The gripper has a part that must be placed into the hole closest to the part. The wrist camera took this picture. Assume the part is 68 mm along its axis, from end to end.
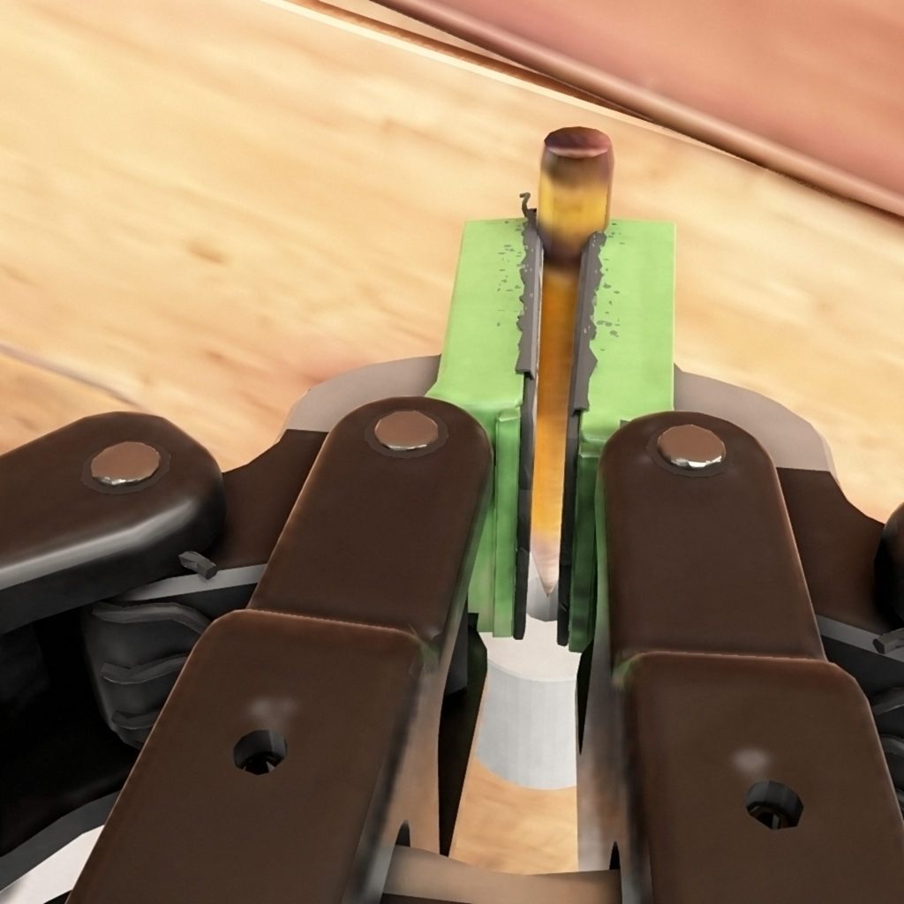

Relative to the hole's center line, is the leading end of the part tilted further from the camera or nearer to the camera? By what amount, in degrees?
Nearer, 1°

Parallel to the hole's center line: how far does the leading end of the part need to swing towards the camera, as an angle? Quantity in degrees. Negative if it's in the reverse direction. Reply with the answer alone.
-1

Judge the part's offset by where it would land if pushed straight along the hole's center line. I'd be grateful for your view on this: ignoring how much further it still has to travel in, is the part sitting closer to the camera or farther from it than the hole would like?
closer

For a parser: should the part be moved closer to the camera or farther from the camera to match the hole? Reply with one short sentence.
It should be moved farther from the camera.

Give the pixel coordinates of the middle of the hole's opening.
(548, 598)

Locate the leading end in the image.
(547, 597)

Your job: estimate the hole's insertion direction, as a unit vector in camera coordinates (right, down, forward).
[0.04, 0.71, 0.70]

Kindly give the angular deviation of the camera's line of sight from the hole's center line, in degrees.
38°

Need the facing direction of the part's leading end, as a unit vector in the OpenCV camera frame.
[0.02, 0.73, 0.69]

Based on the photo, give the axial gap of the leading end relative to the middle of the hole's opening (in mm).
10 mm

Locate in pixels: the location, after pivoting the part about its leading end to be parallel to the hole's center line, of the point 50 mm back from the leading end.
(559, 302)

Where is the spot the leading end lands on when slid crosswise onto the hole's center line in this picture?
(549, 556)

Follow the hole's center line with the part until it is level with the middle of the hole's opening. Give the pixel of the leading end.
(545, 639)
